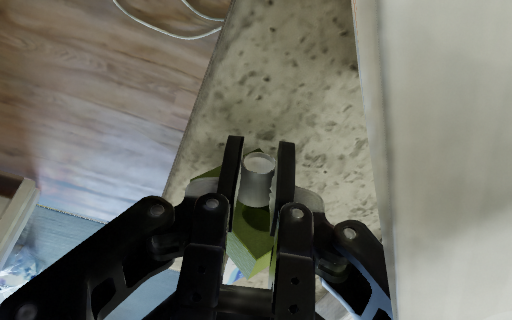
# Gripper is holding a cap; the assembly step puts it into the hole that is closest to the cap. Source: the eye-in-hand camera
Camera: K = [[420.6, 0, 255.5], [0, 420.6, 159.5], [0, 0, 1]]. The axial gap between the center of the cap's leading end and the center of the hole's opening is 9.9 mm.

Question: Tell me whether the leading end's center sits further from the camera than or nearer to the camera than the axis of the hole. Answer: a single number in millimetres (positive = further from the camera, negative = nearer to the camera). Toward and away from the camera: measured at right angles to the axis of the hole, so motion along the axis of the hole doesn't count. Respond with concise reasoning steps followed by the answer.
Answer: Leading end at (254, 194), hole at (263, 213)
Gap along the axis ≈ 9.9 mm
Pushed straight in, it lands at (250, 206)
Its miss has a component of 0.9 px further from the camera
Scale that way ≈ 1.73 px/mm
Offset = 0.9 / 1.73 = 0.5 mm
Answer: 0.5
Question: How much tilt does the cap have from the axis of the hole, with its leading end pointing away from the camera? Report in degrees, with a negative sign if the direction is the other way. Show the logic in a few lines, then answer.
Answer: If it were straight, the cap would be seen about 39° from end-on
It's seen about 47° from end-on
Its rear end leans 47 - 39 = 8° further from the camera, so its leading end points nearer to the camera
Answer: -8
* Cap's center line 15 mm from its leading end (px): (258, 168)
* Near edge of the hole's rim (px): (256, 230)
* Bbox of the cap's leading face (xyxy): [234, 180, 275, 208]
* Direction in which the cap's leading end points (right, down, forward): [-0.10, 0.78, 0.61]
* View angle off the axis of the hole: 37°
